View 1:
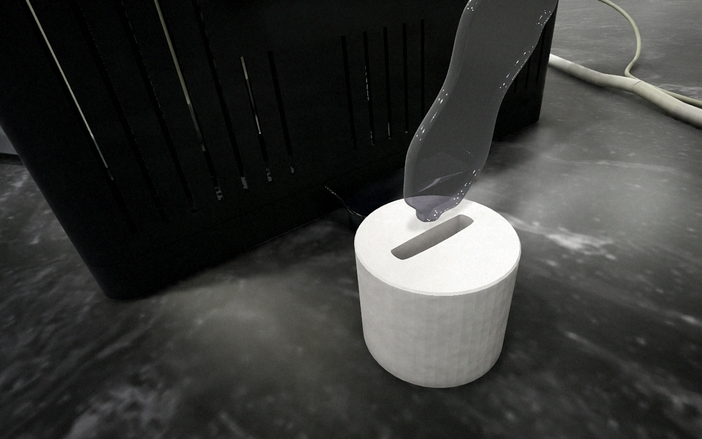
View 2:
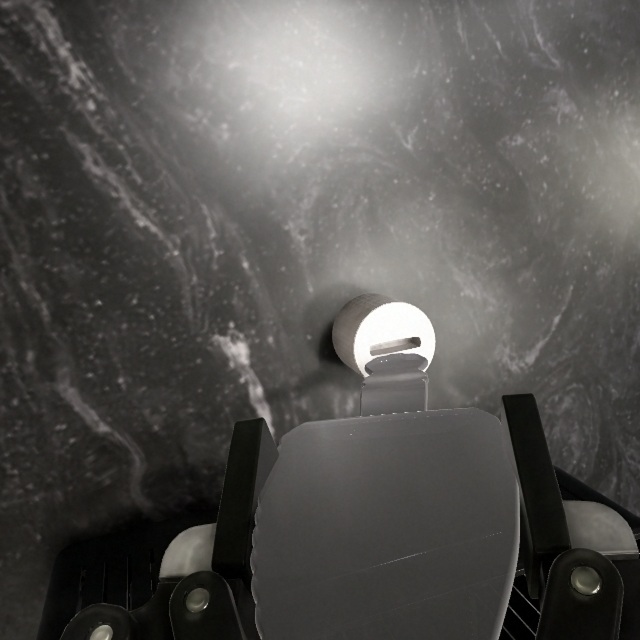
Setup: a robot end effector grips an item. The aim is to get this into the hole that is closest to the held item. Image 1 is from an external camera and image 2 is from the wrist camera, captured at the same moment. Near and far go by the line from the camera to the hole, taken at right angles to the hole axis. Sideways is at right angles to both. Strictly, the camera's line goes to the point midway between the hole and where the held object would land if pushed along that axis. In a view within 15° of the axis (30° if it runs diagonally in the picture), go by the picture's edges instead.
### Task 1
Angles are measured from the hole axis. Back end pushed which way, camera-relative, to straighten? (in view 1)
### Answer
Toward the camera.

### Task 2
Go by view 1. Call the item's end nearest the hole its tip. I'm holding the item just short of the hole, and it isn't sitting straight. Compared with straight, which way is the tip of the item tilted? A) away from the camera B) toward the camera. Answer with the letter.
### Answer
B

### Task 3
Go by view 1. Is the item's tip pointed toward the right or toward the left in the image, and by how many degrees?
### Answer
Toward the left, 20°

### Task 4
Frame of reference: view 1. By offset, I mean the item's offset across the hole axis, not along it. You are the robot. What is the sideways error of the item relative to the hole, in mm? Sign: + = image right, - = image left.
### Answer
-2.5 mm

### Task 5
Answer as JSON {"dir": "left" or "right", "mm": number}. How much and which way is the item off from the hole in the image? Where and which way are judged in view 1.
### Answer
{"dir": "left", "mm": 2.5}

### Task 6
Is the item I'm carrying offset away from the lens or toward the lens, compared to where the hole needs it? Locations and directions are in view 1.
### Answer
It's offset away from the lens.
